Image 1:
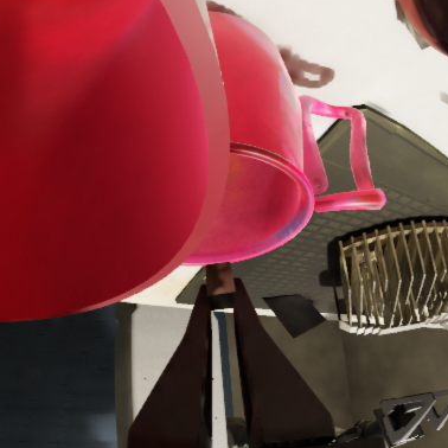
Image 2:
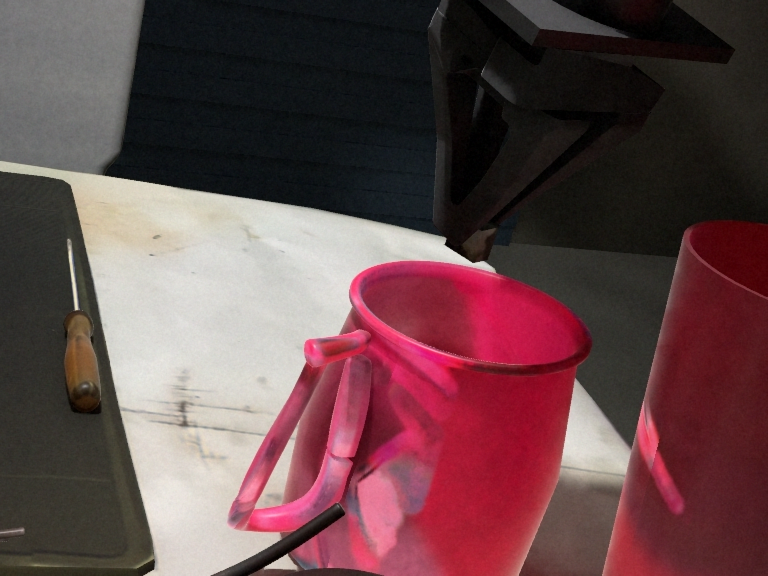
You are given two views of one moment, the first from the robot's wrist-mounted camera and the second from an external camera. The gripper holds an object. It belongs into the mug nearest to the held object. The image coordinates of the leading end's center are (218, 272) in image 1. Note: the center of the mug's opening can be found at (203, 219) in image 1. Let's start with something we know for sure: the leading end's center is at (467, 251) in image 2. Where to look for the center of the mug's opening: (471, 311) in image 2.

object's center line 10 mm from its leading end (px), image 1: (219, 294)
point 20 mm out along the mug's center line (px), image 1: (205, 262)
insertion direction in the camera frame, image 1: [-0.09, -0.94, 0.32]
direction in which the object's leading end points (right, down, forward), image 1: [-0.09, -0.92, 0.39]
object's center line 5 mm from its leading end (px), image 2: (470, 239)
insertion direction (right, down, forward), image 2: [-0.21, 0.91, 0.35]
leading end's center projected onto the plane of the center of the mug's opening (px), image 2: (452, 306)
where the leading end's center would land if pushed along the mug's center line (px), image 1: (215, 225)
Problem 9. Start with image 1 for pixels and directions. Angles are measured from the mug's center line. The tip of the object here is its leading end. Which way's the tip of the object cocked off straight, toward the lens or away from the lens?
Away
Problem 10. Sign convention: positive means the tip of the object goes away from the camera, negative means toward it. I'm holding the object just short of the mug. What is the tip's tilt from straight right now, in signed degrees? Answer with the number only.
4
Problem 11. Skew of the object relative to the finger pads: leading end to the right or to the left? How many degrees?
1° left
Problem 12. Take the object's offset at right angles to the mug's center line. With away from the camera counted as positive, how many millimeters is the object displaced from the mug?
5.3 mm
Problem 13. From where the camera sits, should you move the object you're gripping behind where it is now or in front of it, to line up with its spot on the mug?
In front
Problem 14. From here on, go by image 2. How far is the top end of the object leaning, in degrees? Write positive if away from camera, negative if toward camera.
-3°
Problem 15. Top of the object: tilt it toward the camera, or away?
Away
